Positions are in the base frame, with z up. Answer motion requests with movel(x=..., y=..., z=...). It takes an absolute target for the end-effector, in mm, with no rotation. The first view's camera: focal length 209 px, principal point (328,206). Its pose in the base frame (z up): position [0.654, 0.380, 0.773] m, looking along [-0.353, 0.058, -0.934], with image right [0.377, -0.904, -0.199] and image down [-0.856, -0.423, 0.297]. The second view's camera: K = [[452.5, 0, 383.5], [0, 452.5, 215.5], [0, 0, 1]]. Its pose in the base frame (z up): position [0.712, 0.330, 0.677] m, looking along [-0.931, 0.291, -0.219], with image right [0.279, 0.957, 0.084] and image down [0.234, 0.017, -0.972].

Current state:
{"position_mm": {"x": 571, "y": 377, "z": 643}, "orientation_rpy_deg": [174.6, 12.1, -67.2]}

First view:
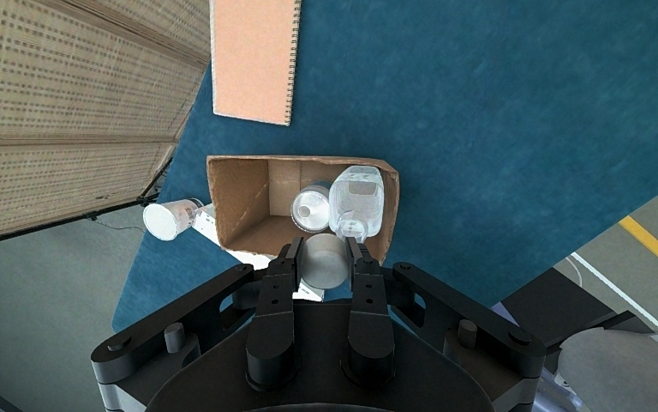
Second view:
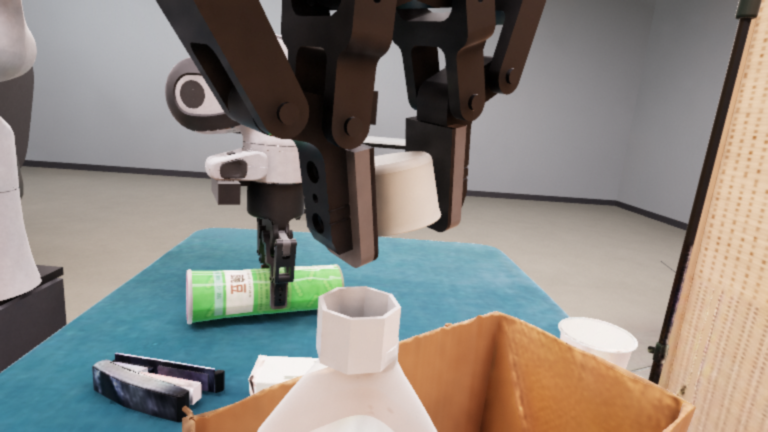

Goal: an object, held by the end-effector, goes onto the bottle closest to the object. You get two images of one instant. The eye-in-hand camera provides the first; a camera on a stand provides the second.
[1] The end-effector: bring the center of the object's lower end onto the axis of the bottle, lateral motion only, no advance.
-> movel(x=583, y=364, z=643)
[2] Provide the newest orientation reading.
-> [174.6, 12.1, -67.2]
